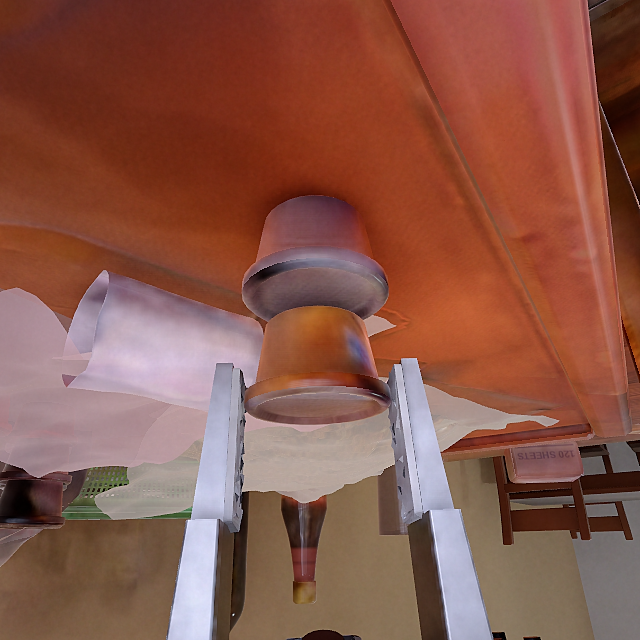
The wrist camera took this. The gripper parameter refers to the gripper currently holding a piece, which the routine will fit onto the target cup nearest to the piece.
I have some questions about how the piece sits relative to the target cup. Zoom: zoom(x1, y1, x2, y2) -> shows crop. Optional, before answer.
zoom(190, 210, 480, 500)
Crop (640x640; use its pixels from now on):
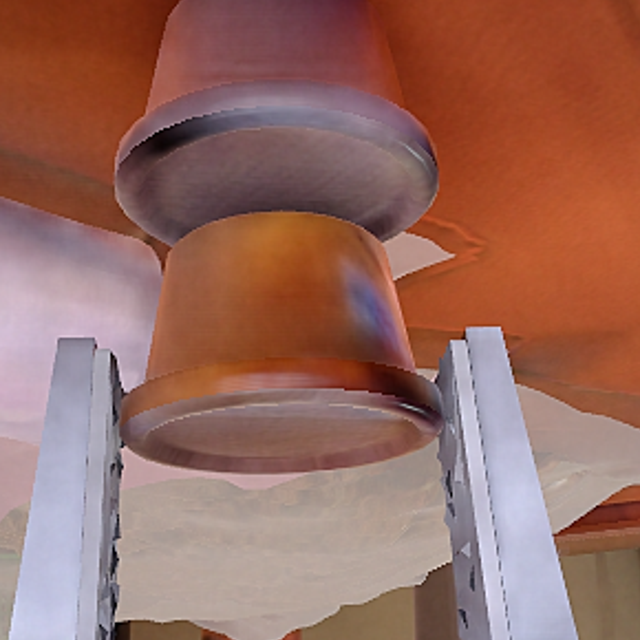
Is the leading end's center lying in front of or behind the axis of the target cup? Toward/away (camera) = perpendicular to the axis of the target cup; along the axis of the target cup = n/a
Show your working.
Leading end at (276, 256), target cup at (277, 201)
Gap along the axis ≈ 1.9 mm
Pushed straight on, it lands at (276, 243)
Its miss has a component of 42.5 px away from the viewer
Scale that way ≈ 3.36 px/mm
Offset = 42.5 / 3.36 = 12.6 mm
Final answer: Behind
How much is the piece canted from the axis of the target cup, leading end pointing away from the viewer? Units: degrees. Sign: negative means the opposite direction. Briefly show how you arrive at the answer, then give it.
If it were straight, the piece would be seen about 65° from end-on
It's seen about 66° from end-on
Its back end leans 66 - 65 = 1° away from the viewer, so its leading end points toward the viewer
Final answer: -1
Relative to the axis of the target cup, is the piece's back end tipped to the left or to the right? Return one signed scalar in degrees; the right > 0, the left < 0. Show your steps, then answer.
Leading end at (276, 256)
20 mm back along its center line: (280, 398)
If it were straight, that would be at (278, 397)
The difference has a component of 2.1 px to the right
At about 7.74 px/mm, that's 2.1 / 7.74 = 0.3 mm
Its back end leans asin(0.3 / 20) = 1° that way, so its leading end points to the left
Final answer: 1
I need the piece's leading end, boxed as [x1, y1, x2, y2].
[166, 207, 386, 296]
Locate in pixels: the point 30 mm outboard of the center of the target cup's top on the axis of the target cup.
(281, 432)
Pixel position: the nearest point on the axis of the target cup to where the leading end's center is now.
(277, 214)
